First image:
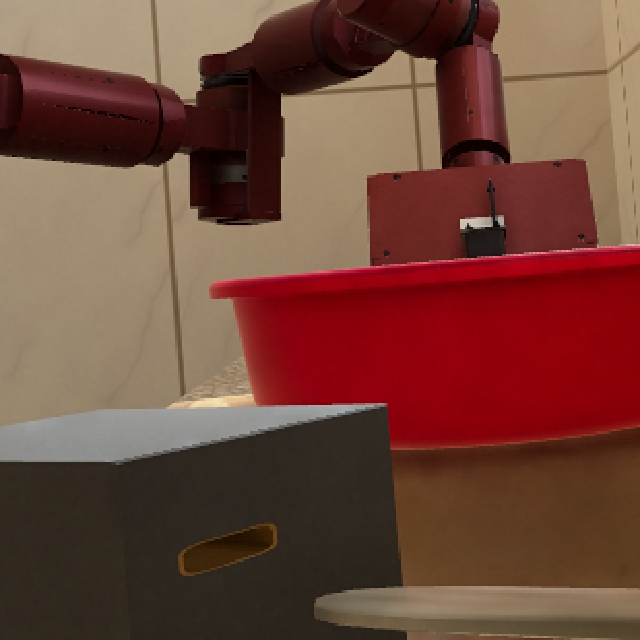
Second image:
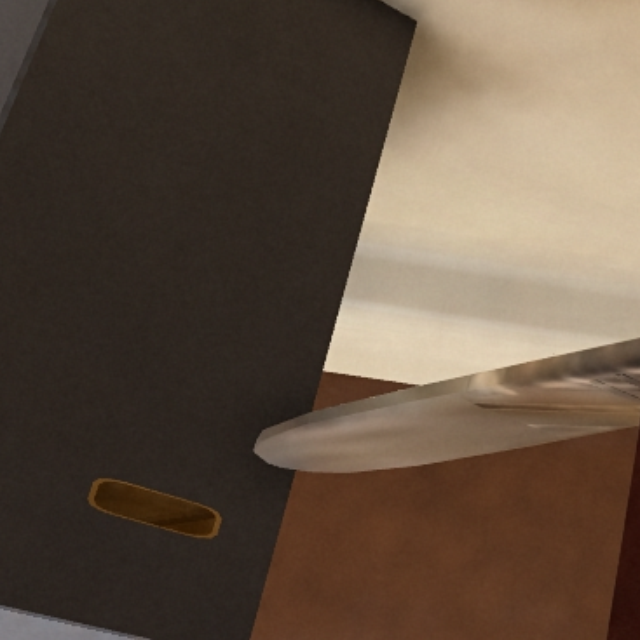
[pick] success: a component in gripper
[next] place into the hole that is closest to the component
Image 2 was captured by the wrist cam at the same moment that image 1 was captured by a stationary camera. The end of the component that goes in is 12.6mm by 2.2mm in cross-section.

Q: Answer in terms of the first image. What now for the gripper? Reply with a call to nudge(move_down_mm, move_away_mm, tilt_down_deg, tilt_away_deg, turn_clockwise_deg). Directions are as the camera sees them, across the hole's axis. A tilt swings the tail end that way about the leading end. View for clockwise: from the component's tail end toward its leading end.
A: nudge(-5.0, 1.5, 2, -3, -1)
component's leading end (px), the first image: [320, 603]
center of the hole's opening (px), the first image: [229, 548]
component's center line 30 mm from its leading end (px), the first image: [574, 612]
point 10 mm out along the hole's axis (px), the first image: [296, 552]
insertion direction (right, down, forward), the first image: [-0.84, 0.09, 0.54]
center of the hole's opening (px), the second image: [156, 509]
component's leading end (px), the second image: [275, 457]
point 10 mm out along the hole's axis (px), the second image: [208, 500]
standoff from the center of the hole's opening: 0.0154 m
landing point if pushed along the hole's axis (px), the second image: [194, 472]
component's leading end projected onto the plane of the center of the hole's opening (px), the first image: [213, 595]
